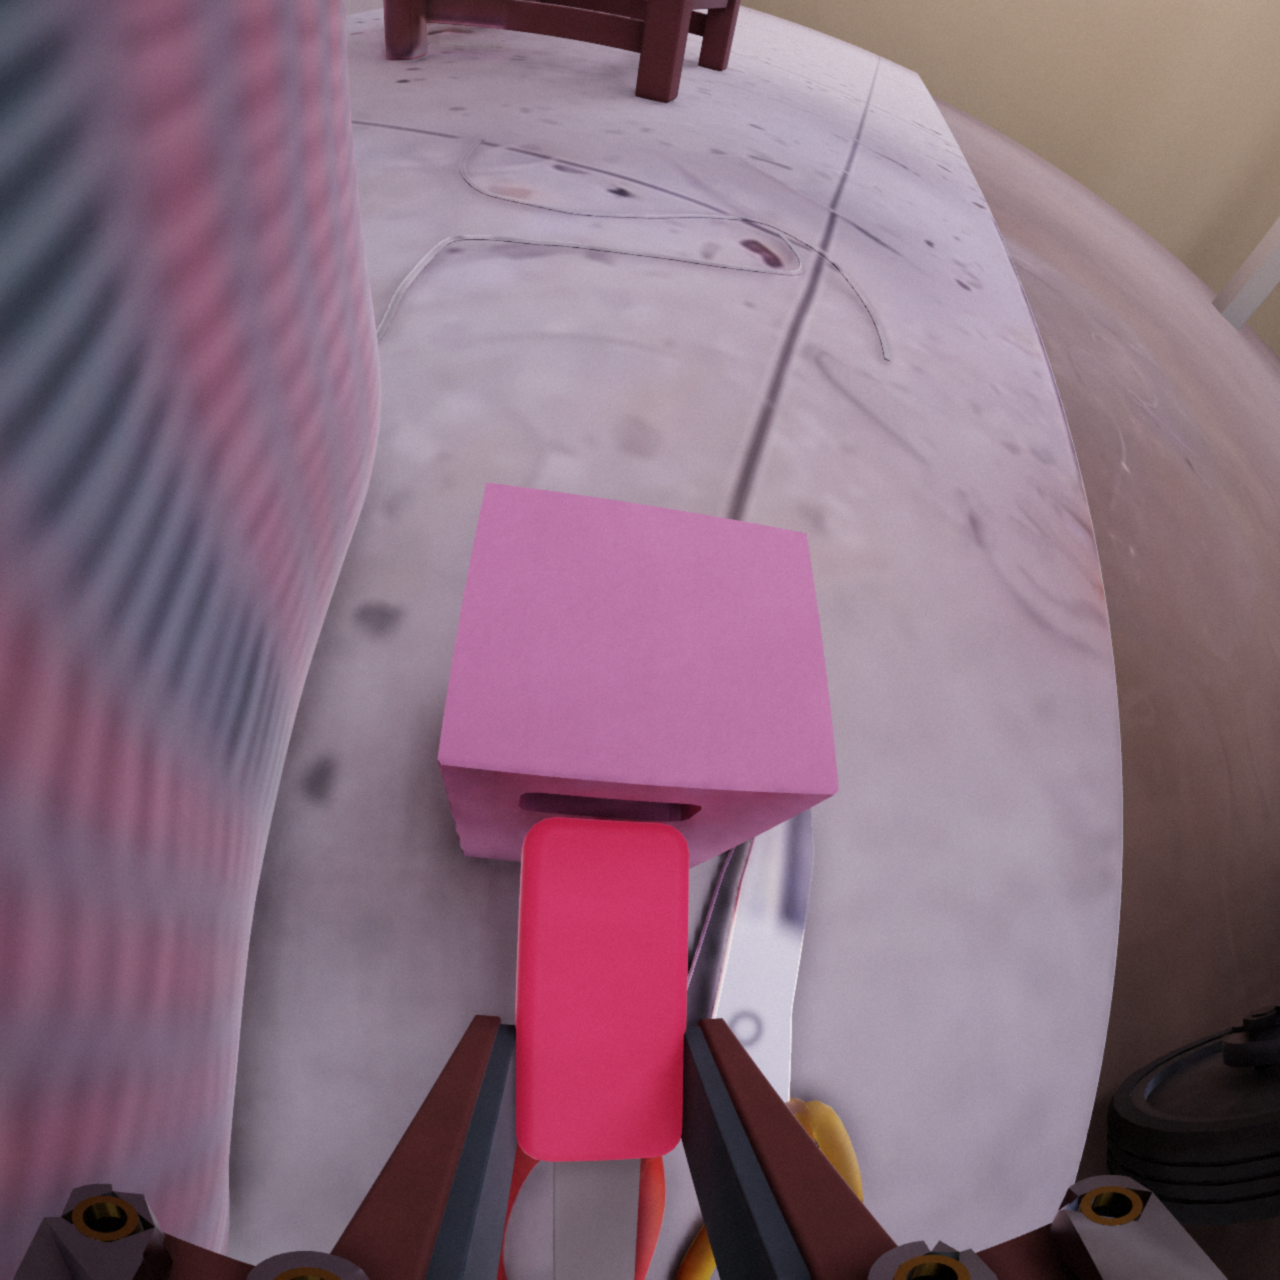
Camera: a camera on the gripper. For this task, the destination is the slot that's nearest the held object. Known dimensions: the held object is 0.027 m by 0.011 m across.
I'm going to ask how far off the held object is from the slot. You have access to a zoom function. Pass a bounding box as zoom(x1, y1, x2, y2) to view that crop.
zoom(40, 500, 820, 1280)
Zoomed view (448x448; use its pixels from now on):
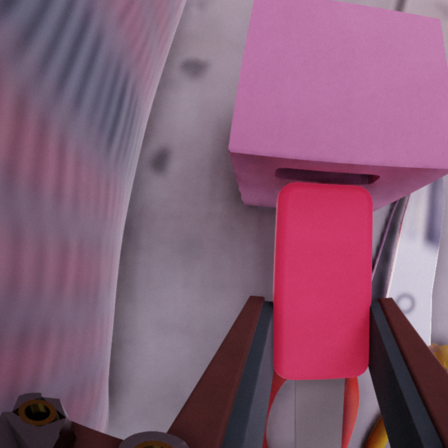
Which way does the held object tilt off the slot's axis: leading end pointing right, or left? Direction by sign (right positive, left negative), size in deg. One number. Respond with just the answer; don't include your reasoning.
0
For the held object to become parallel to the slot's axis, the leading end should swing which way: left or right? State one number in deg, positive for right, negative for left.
0
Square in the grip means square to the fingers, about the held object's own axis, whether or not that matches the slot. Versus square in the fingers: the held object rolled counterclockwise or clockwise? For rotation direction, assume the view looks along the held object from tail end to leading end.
Clockwise
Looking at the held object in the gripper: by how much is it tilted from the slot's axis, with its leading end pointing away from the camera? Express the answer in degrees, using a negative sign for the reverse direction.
-6
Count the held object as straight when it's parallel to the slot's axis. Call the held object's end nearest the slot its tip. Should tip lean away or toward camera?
away
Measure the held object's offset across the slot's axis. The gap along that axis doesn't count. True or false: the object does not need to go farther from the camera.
True
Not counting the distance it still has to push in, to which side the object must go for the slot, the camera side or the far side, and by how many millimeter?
To the camera side, 2 mm.
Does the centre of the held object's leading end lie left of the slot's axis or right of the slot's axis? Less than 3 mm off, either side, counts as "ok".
ok
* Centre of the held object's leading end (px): [325, 185]
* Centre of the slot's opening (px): [326, 177]
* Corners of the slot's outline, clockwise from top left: [276, 166], [383, 175], [369, 185], [274, 178]
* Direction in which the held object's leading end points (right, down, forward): [0.02, -0.92, 0.38]
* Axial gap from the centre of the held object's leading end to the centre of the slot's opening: 2 mm
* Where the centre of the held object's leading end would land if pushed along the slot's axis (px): [325, 179]
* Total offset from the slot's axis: 2 mm
